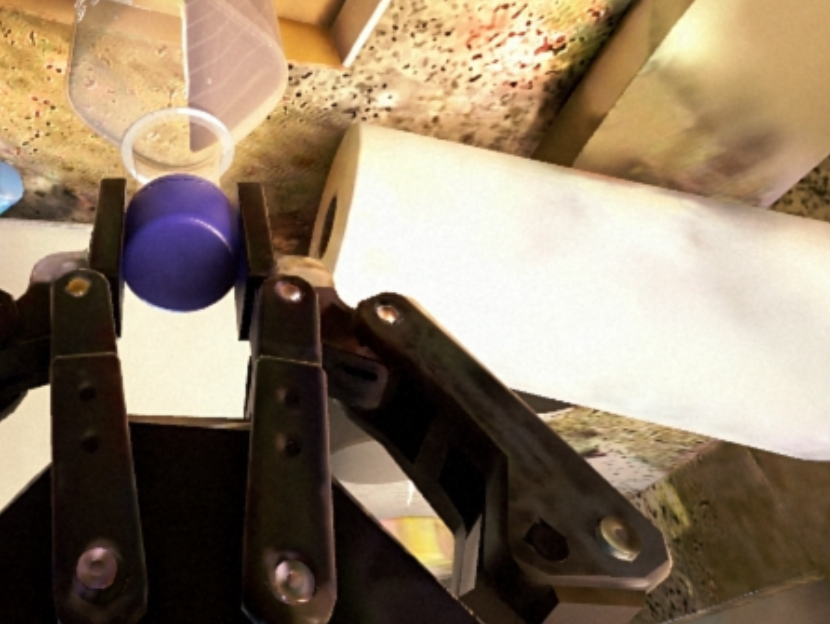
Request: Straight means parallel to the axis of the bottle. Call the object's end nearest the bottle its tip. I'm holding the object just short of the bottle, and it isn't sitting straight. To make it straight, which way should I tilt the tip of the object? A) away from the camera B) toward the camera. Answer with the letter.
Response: B
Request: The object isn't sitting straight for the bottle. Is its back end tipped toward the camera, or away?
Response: Toward
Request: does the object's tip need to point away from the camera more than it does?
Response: no
